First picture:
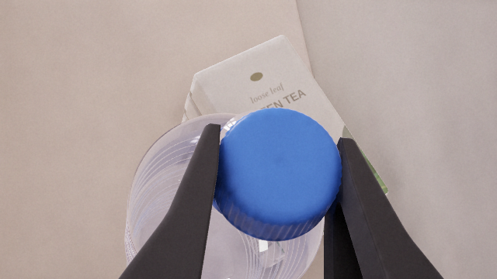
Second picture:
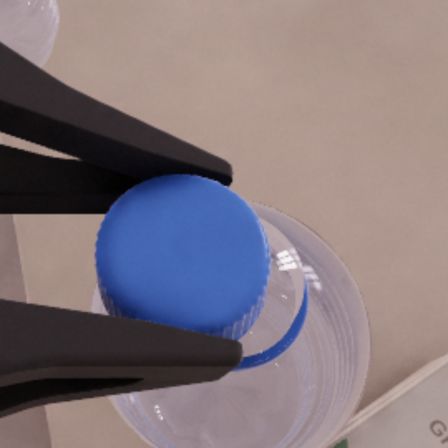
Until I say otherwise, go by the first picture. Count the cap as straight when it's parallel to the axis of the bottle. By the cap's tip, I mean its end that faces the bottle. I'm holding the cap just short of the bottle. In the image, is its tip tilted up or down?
Down
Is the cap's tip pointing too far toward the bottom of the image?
Yes
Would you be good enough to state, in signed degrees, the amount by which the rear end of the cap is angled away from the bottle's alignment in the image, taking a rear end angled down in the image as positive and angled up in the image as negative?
-3°
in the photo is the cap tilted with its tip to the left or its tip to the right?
right
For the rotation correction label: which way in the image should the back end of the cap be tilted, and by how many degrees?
Right, 5°
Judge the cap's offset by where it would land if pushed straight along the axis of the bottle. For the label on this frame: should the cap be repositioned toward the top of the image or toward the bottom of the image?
Top
